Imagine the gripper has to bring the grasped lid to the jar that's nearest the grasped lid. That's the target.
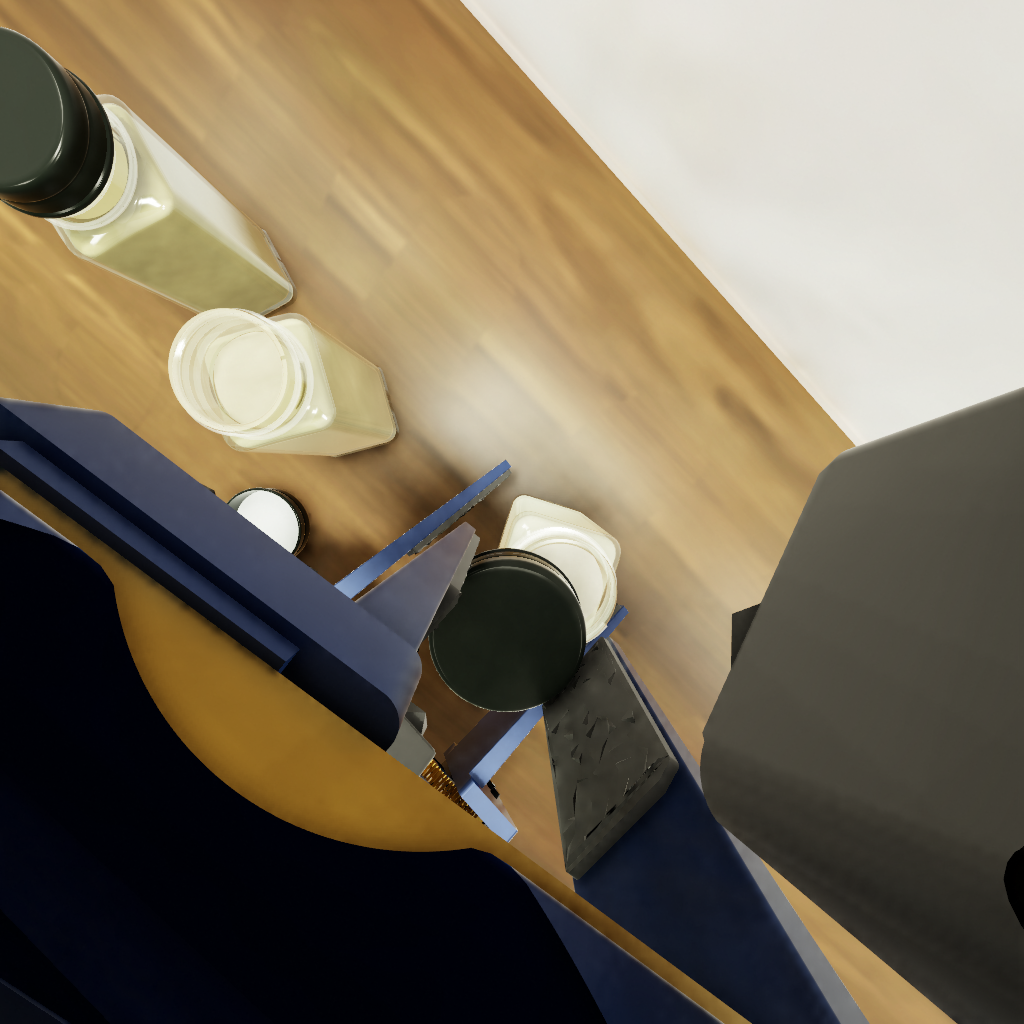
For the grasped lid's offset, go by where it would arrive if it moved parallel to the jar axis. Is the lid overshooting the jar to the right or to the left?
left
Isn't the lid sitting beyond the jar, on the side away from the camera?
Yes
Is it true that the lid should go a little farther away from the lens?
No
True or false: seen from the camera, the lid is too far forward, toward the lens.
False
